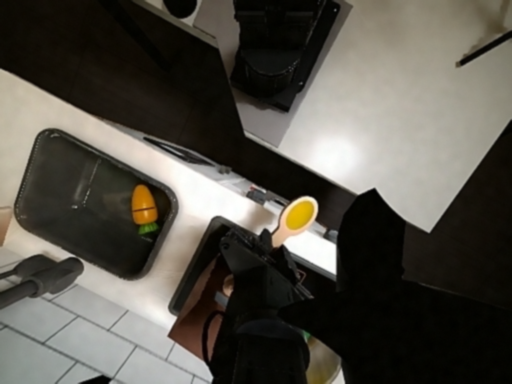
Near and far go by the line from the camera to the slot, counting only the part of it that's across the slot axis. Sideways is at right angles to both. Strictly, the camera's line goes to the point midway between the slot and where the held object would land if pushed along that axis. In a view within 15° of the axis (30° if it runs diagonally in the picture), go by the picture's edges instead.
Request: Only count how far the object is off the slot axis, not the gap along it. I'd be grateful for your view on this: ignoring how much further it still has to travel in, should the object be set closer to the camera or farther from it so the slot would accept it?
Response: closer
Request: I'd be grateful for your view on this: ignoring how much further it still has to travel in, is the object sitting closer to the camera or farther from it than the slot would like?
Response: farther
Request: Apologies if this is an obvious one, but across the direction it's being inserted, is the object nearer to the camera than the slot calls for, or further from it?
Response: further
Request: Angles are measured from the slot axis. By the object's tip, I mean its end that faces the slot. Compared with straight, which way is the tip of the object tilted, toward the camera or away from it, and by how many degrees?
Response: Toward the camera, 5°
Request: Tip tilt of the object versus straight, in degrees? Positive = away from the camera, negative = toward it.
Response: -5°
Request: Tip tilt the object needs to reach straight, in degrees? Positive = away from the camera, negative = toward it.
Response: +5°
